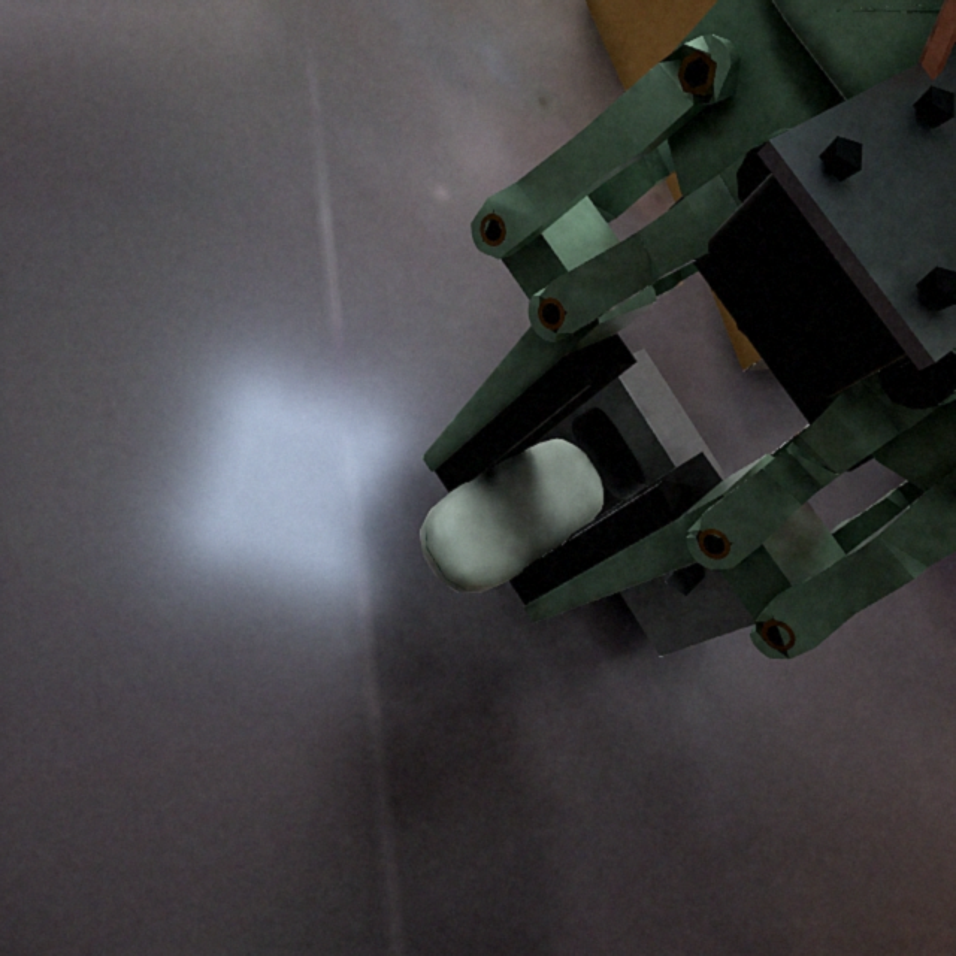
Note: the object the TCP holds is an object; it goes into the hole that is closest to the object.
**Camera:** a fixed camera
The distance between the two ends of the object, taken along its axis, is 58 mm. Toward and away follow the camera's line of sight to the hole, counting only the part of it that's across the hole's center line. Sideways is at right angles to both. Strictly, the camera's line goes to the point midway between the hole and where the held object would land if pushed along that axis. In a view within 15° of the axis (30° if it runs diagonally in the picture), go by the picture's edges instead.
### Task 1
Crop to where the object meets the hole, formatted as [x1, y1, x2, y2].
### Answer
[340, 330, 670, 660]
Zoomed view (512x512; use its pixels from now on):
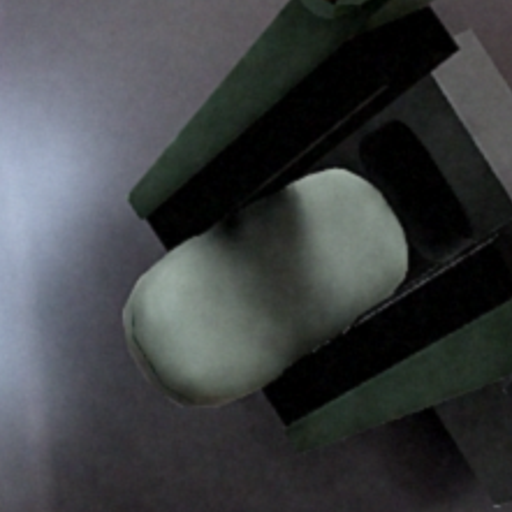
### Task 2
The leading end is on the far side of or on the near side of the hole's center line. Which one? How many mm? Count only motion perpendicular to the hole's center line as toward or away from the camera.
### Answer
far side, 5.2 mm
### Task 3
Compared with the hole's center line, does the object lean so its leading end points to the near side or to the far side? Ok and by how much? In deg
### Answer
near side, 6°
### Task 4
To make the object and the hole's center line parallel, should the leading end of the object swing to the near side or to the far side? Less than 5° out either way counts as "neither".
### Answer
far side
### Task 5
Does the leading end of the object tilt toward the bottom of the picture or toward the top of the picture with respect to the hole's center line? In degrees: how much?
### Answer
0°
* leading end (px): (385, 213)
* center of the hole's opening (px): (414, 191)
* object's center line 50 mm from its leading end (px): (187, 337)
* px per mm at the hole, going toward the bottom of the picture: 5.8
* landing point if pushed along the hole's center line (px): (395, 206)
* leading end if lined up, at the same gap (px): (404, 197)
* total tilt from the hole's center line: 6°
